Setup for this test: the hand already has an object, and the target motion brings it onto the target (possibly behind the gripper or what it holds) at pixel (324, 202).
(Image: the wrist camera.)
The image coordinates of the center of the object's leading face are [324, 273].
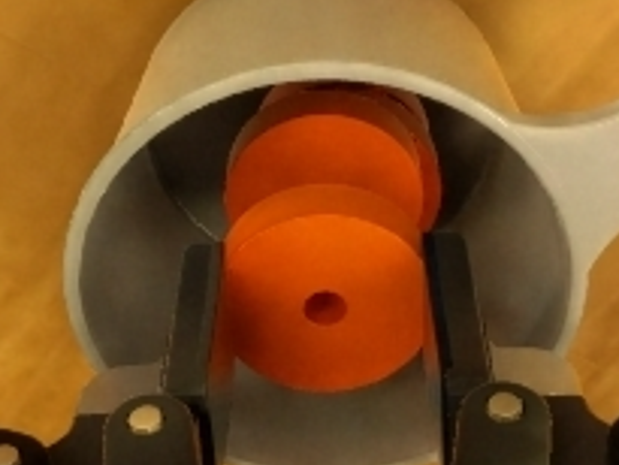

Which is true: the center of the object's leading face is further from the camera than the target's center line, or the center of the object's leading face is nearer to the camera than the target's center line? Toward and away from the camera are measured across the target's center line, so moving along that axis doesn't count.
further
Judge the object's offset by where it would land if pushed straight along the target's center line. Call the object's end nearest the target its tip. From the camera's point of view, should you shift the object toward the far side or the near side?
The near side
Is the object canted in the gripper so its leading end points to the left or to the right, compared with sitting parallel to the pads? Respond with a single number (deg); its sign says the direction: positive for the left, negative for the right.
0
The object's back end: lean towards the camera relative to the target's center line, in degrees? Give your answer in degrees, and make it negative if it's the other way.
0
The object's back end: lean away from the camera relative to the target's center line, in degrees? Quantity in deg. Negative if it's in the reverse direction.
0
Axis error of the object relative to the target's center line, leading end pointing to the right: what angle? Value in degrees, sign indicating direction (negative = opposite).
0
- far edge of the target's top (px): [325, 282]
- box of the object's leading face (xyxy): [218, 182, 431, 354]
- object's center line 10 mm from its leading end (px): [325, 309]
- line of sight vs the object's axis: 36°
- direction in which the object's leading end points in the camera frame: [0.01, -0.56, 0.83]
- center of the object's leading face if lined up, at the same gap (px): [325, 264]
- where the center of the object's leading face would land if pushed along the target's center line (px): [323, 211]
